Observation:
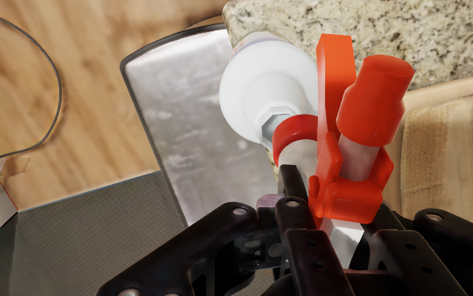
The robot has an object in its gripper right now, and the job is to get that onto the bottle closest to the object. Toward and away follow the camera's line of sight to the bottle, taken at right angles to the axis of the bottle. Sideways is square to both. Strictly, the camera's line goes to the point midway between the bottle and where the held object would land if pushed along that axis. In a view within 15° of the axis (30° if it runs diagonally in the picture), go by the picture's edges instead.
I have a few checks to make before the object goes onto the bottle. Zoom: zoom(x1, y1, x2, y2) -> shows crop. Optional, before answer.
zoom(200, 86, 410, 296)
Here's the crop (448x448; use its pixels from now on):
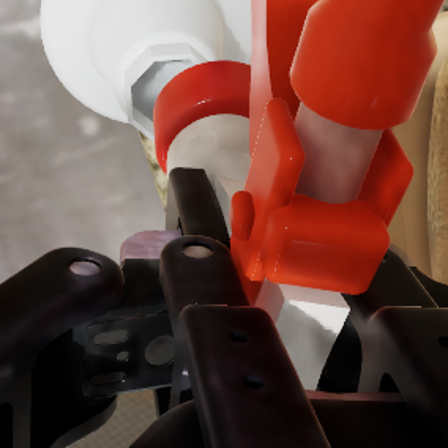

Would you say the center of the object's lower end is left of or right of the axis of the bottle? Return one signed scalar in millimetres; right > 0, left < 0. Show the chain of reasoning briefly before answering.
Leading end at (217, 114), bottle at (173, 99)
Gap along the axis ≈ 13.3 mm
Pushed straight on, it lands at (210, 96)
Its miss has a component of 35.6 px right
Scale that way ≈ 3.69 px/mm
Offset = 35.6 / 3.69 = 9.6 mm
Final answer: +9.6

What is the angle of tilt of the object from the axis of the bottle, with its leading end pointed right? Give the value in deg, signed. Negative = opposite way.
+6

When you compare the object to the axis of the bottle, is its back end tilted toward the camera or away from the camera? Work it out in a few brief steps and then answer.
If it were straight, the object would be seen about 23° from end-on
It's seen about 37° from end-on
Its back end leans 37 - 23 = 14° away from the camera, so its leading end points toward the camera
Final answer: away

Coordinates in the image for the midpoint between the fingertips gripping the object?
(231, 210)

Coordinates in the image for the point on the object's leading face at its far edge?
(233, 160)

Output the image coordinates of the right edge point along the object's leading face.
(281, 97)

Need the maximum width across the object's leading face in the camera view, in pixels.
130 px

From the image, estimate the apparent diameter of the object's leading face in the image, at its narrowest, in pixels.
102 px

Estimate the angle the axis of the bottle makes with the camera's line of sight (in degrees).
21°

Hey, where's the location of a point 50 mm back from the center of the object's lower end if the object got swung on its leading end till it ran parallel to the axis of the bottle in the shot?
(254, 206)
